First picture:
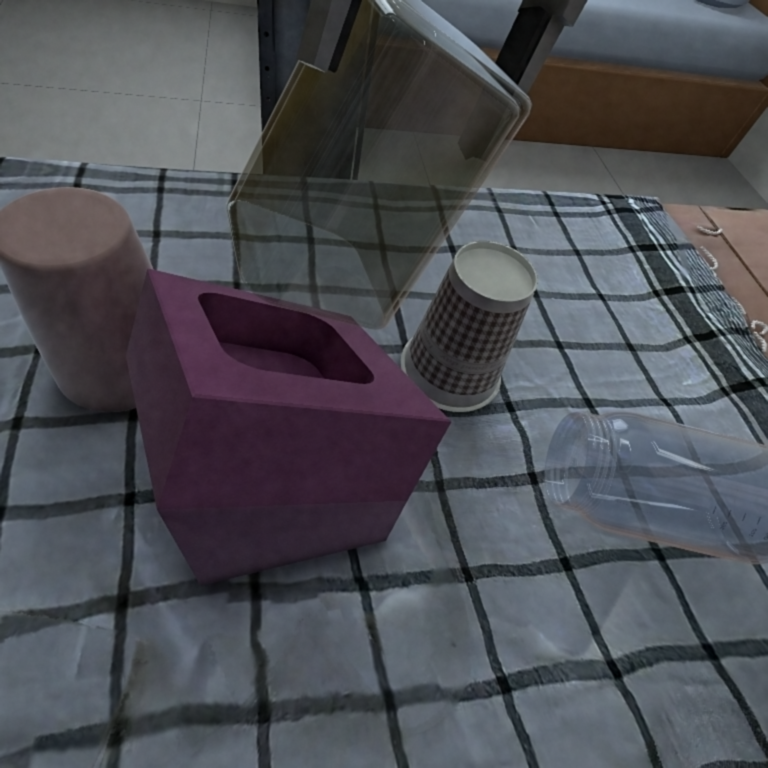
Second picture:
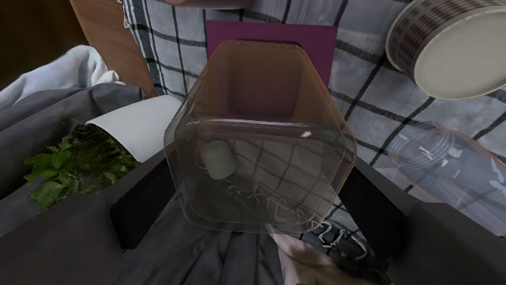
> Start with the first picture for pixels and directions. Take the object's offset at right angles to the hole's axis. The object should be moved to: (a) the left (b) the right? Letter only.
b
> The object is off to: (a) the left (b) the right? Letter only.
a
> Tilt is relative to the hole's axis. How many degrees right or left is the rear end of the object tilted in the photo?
9° right.
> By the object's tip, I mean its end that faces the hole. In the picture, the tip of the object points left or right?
left
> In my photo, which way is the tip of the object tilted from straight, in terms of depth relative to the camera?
Away from the camera
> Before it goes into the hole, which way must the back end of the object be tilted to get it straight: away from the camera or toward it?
The back end must be tilted 17° away from the camera.
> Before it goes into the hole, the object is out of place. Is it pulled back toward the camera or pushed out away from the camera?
Pulled back
